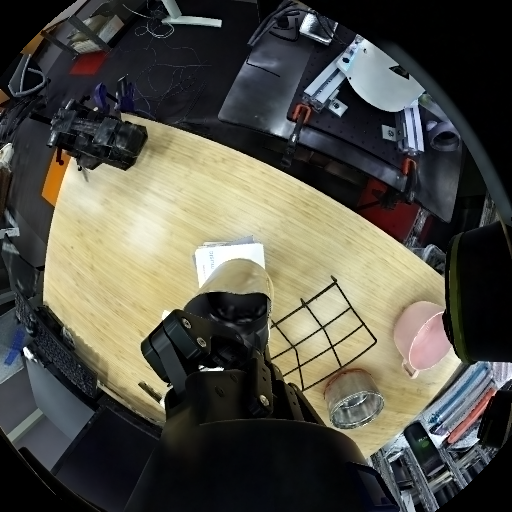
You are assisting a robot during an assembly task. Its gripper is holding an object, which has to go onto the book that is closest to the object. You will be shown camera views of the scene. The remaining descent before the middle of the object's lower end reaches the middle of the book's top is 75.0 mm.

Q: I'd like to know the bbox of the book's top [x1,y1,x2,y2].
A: [194, 242, 267, 306]
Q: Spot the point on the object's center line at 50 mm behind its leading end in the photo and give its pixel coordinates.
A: [231, 310]
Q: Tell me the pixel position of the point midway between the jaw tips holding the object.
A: [252, 345]
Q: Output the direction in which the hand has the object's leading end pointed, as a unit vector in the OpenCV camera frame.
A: [0.07, -0.17, 0.98]
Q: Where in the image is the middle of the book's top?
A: [230, 276]
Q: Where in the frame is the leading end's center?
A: [239, 292]
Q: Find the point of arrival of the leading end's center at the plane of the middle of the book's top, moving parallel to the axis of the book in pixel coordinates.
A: [247, 276]
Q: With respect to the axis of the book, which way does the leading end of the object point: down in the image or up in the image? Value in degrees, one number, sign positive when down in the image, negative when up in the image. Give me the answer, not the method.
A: -1
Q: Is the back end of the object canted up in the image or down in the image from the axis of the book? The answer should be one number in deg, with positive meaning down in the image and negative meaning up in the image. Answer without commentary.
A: 1
